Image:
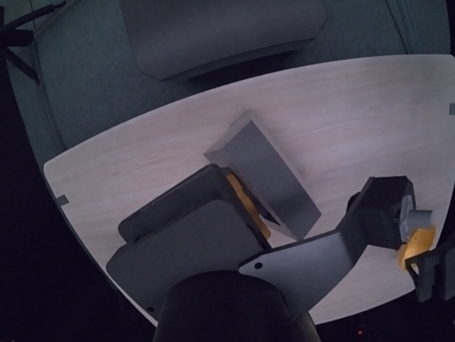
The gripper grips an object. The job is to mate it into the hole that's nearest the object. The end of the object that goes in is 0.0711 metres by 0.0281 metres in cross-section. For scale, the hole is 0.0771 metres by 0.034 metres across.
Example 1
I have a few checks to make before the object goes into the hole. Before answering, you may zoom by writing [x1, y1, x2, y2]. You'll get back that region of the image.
[190, 150, 310, 270]
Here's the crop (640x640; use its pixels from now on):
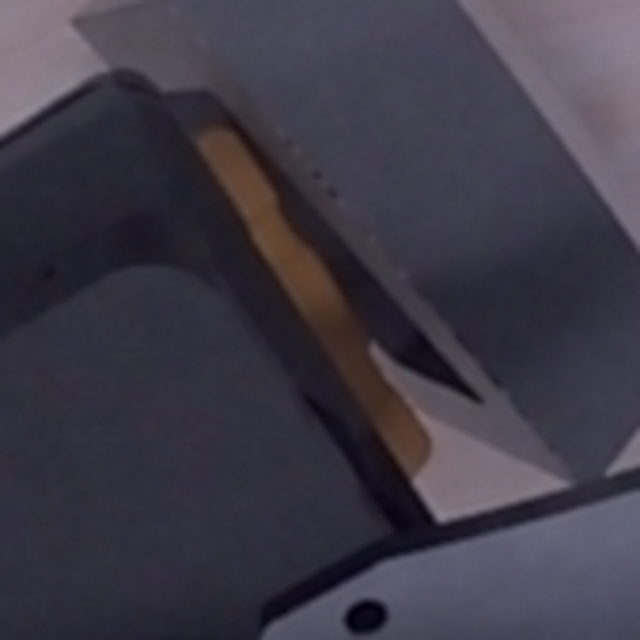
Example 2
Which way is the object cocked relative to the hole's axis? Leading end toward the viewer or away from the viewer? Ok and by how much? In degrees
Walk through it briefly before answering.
If it were straight, the object would be seen about 80° from end-on
It's seen about 64° from end-on
Its tail end leans 80 - 64 = 16° toward the viewer, so its leading end points away from the viewer
Answer: 16 deg away
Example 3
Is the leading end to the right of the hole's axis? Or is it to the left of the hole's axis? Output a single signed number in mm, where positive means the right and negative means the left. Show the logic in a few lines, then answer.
Leading end at [298, 294], hole at [318, 249]
Gap along the axis ≈ 8.8 mm
Pushed straight in, it lands at [331, 257]
Its miss has a component of 15.3 px to the right
Scale that way ≈ 5.7 px/mm
Offset = 15.3 / 5.7 = 2.7 mm
Answer: 2.7
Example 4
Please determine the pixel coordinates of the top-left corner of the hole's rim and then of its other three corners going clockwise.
[146, 89], [211, 89], [490, 408], [396, 367]
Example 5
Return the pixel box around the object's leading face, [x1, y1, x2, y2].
[151, 118, 443, 446]
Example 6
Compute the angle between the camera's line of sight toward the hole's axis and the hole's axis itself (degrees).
77
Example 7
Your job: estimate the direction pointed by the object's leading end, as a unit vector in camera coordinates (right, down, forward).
[0.68, -0.55, 0.48]
